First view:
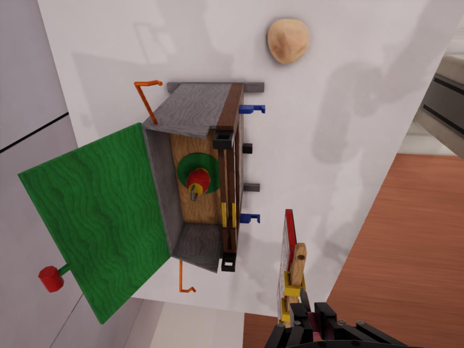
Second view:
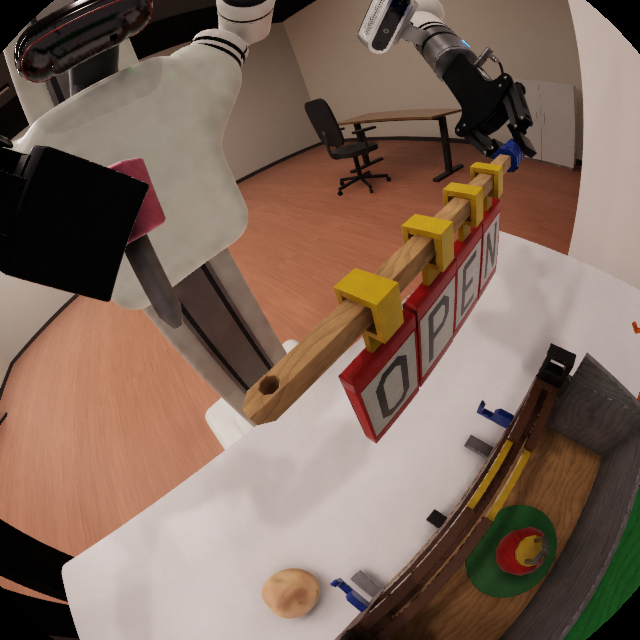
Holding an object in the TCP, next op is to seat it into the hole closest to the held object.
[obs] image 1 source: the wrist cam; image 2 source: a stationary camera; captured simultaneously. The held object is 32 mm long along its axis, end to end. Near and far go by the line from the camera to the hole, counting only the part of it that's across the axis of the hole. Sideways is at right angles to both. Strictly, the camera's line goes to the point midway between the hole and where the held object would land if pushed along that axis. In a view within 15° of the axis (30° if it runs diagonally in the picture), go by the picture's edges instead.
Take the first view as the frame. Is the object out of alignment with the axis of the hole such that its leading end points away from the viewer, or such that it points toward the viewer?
Toward
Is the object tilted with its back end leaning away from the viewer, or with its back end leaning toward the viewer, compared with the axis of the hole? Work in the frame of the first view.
Away
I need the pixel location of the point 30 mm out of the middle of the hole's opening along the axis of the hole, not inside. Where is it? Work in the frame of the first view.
(305, 288)
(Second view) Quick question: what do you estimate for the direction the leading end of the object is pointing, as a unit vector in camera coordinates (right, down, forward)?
[0.26, 0.81, 0.53]
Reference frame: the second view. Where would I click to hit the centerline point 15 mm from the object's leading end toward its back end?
(142, 258)
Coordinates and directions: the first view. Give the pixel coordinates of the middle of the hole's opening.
(300, 257)
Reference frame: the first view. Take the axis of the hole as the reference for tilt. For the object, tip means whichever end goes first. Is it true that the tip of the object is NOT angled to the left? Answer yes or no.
no
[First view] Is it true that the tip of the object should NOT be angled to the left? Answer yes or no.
yes
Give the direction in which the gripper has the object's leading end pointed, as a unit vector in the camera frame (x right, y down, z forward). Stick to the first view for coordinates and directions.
[-0.02, -0.66, 0.75]
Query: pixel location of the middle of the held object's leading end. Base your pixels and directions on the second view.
(178, 326)
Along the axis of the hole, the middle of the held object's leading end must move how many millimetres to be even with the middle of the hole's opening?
35 mm
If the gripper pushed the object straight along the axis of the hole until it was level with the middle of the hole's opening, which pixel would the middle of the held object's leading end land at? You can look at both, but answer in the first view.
(296, 250)
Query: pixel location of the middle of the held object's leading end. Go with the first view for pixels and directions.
(302, 288)
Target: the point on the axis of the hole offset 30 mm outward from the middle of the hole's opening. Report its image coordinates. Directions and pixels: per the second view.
(215, 311)
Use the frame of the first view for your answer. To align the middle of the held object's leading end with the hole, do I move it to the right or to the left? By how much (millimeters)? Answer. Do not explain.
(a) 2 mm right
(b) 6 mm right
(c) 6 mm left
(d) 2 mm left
a
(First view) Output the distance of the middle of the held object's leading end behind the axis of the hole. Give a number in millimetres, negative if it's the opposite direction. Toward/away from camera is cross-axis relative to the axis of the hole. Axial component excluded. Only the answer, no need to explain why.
-9
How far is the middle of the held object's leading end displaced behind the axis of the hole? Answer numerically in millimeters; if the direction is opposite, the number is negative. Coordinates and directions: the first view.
-9
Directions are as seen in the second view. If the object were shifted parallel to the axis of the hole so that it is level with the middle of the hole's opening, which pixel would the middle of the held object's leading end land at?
(256, 413)
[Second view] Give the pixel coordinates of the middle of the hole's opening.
(269, 385)
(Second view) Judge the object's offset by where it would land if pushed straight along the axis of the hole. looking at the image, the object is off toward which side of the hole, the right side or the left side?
the left side
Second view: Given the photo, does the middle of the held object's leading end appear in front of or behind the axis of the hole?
In front
